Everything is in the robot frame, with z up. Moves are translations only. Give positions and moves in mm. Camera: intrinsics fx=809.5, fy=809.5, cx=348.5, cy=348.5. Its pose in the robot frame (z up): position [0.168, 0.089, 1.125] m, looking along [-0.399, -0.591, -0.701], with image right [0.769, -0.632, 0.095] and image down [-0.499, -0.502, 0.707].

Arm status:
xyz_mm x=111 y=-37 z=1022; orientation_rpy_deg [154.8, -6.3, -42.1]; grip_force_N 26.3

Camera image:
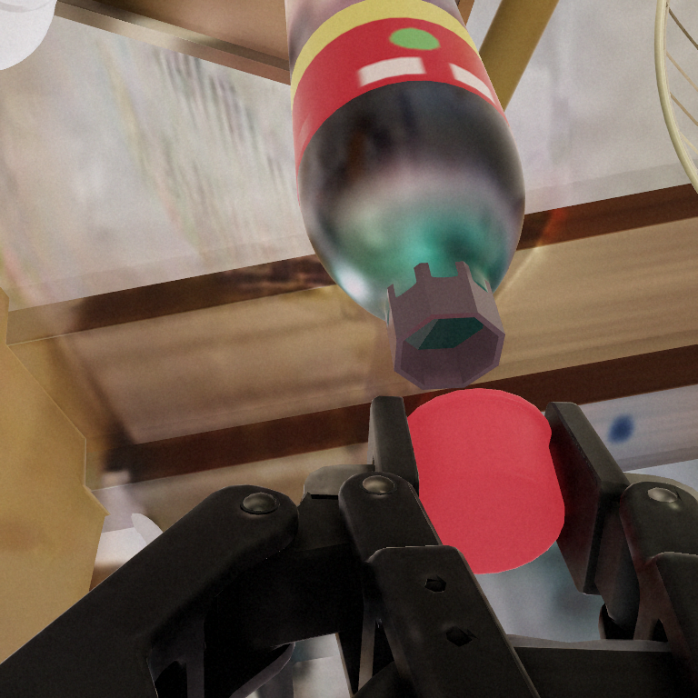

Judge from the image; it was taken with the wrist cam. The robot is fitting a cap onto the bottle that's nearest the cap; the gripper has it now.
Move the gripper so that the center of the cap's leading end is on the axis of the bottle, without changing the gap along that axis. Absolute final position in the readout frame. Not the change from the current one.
x=113 y=-34 z=1022
